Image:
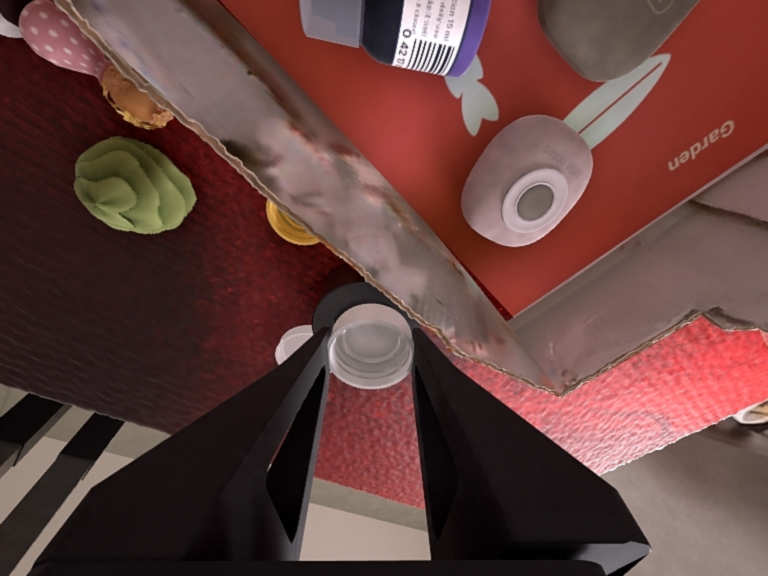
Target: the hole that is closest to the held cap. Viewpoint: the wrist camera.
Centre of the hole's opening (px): [366, 327]
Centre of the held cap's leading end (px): [371, 335]
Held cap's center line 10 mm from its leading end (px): [371, 350]
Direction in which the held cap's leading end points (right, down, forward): [-0.01, -0.46, 0.89]
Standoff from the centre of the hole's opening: 31.7 mm
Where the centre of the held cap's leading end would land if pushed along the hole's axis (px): [368, 294]
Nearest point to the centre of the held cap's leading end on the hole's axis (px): [369, 371]
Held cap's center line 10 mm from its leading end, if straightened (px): [373, 352]
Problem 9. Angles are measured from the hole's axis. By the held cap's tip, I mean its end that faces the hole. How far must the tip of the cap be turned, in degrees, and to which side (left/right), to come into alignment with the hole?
4 degrees, left
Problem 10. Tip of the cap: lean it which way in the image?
Left
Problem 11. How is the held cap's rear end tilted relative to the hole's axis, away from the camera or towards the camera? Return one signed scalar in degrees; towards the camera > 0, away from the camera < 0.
5
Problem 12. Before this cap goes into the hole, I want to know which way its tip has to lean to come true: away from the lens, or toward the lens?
Toward the lens
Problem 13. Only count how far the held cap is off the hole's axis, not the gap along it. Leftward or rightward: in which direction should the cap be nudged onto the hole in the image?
Leftward
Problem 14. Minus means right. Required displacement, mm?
2.2 mm
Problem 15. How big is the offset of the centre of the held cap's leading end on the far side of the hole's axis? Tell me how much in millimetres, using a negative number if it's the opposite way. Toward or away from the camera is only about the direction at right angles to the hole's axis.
-22.3
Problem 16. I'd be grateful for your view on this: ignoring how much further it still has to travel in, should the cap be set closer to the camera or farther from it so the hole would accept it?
farther
